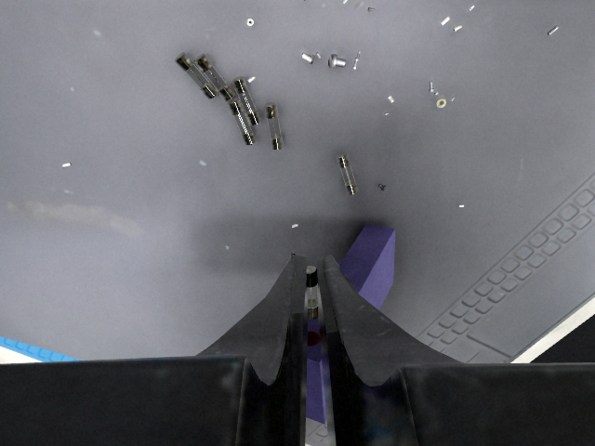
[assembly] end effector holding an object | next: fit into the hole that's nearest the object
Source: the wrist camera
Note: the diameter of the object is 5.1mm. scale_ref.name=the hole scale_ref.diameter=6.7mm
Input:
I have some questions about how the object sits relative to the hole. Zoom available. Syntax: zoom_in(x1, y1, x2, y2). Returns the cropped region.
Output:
zoom_in(230, 240, 360, 370)
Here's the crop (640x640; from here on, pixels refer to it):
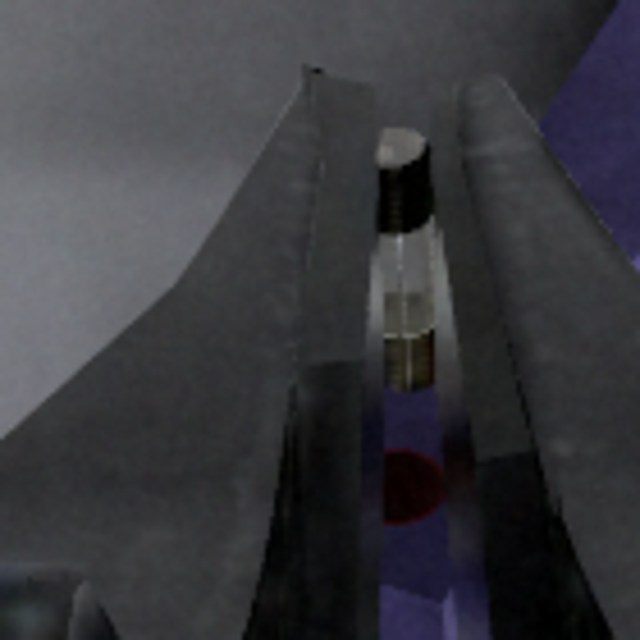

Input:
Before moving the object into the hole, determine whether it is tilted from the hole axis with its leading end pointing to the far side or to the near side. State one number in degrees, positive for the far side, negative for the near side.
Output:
0

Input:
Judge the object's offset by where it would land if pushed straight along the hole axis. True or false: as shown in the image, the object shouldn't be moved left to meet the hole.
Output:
False

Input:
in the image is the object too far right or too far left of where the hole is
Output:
too far right

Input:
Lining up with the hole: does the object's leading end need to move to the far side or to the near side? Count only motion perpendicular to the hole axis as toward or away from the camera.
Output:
Near side

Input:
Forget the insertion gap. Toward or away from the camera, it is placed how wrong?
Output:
Too far away from the camera

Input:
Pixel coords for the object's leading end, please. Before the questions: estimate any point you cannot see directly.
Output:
(408, 371)

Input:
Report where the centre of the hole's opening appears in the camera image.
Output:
(395, 486)

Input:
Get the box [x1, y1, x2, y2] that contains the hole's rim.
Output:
[348, 452, 442, 522]

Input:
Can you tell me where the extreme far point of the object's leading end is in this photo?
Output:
(405, 346)

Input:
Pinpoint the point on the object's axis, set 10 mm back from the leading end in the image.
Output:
(399, 260)

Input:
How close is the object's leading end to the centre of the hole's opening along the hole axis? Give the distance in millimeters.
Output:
7.9 mm

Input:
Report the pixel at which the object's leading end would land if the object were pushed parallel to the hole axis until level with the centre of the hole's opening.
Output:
(414, 453)

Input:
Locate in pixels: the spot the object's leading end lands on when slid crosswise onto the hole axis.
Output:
(388, 403)
